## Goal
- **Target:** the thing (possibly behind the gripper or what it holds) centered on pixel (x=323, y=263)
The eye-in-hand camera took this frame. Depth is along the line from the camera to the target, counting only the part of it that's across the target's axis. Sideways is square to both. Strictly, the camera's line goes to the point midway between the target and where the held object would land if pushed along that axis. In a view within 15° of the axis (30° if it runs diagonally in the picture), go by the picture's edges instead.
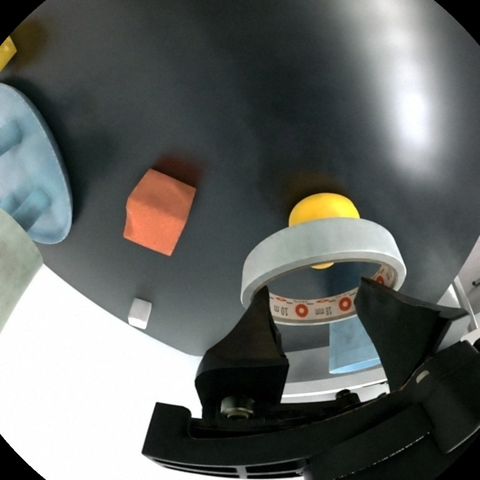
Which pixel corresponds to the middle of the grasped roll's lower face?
[321, 272]
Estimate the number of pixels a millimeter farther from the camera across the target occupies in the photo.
1.0
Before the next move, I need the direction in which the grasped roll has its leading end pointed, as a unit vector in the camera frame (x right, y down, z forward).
[0.07, -0.77, 0.63]
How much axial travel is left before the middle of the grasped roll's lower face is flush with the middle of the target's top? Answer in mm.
4.3 mm
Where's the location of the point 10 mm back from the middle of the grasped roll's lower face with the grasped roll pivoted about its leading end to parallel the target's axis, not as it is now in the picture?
[324, 287]
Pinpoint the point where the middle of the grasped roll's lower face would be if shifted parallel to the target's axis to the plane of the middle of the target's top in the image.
[320, 266]
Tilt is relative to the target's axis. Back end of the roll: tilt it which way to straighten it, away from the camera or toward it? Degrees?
Toward the camera, 3°
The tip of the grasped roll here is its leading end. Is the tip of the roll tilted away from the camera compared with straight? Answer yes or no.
no
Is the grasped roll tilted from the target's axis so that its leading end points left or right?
Right
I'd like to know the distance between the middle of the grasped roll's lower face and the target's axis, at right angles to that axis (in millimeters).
3.2
